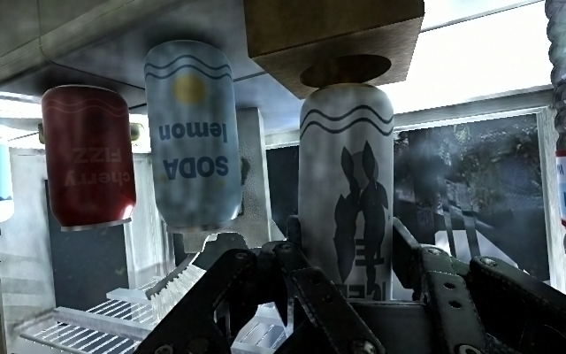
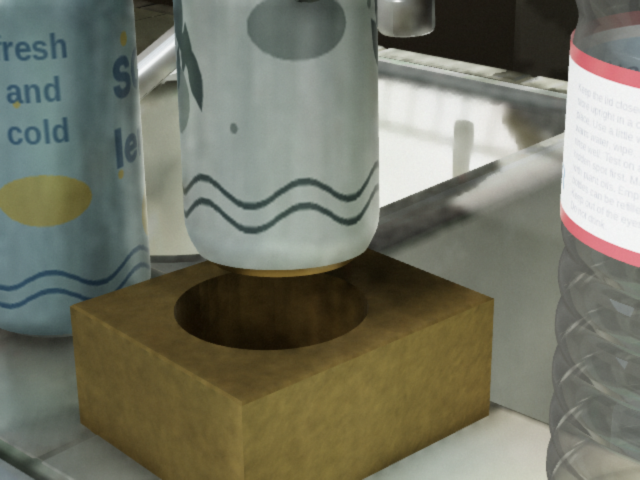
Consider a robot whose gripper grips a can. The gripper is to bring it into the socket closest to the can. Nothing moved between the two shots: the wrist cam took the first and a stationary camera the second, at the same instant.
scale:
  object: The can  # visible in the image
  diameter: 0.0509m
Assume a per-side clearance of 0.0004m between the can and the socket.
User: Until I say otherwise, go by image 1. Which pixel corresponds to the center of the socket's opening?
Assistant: (343, 73)
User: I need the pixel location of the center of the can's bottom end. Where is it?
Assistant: (345, 94)
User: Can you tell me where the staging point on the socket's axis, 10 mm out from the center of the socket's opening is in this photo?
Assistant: (345, 91)
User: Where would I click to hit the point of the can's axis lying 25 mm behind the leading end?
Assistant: (344, 138)
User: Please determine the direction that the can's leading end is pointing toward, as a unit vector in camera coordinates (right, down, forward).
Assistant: [0.02, -1.00, 0.03]
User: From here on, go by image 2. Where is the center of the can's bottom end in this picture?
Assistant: (283, 256)
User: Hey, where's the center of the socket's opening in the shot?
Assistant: (271, 306)
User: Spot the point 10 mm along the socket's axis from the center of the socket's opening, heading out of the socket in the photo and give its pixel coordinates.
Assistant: (270, 271)
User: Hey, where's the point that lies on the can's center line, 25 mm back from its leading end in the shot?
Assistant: (280, 163)
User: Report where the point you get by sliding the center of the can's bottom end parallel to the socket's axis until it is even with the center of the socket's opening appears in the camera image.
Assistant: (284, 302)
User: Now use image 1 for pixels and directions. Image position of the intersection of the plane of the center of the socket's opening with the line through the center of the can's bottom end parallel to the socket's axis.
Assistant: (343, 71)
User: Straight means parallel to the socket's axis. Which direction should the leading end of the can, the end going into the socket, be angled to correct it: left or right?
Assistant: left
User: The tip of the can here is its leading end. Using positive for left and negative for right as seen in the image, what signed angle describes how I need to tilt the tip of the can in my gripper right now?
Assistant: 6°
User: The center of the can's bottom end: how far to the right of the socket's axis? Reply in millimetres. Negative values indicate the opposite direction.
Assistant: 0.0
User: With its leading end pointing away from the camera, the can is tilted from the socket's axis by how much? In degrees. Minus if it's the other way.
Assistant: +3
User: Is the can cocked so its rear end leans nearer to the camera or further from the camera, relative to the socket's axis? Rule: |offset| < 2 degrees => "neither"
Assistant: nearer
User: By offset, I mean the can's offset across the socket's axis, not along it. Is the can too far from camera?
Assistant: No
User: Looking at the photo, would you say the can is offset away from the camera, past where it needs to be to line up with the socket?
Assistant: No
